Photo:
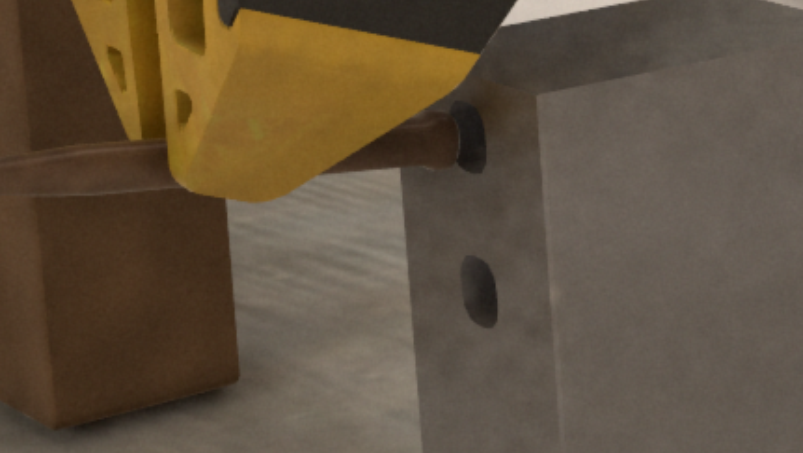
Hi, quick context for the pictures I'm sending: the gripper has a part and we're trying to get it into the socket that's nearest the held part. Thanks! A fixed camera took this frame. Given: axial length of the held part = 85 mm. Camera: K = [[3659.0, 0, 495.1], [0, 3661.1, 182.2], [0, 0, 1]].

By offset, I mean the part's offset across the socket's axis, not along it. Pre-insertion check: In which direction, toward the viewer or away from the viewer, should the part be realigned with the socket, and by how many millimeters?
Toward the viewer, 1.8 mm
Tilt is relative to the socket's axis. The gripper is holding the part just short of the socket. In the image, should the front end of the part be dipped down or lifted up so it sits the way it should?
up
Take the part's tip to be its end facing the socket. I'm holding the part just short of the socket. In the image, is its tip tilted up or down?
Down
